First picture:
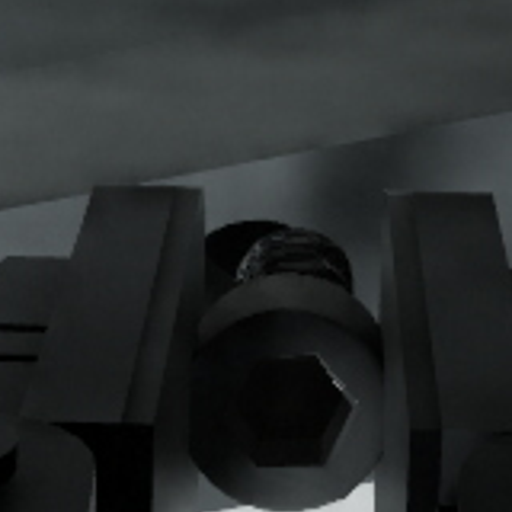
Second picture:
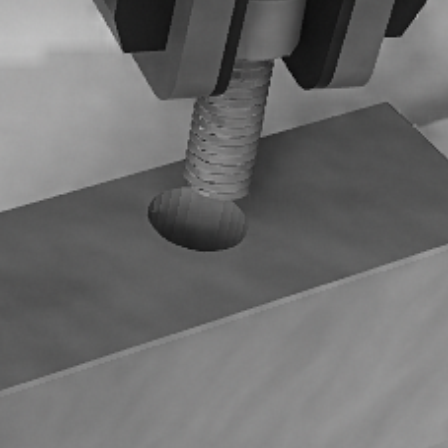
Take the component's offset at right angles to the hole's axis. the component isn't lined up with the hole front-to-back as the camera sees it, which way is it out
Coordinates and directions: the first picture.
forward, toward the camera

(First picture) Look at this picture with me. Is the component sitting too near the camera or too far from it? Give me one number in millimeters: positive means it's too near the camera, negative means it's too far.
+2.8 mm

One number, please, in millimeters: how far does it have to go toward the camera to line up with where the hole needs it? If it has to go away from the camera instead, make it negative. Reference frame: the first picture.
-2.8 mm

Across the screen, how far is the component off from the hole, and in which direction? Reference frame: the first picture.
2.5 mm to the right

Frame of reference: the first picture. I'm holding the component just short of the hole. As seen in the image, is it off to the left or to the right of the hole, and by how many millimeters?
To the right, 2.5 mm

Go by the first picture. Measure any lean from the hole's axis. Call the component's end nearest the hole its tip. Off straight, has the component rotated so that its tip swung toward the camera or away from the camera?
Away from the camera

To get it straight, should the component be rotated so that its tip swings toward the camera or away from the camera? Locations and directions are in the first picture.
Toward the camera

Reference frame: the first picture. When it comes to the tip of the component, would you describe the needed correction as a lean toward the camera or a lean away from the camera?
Toward
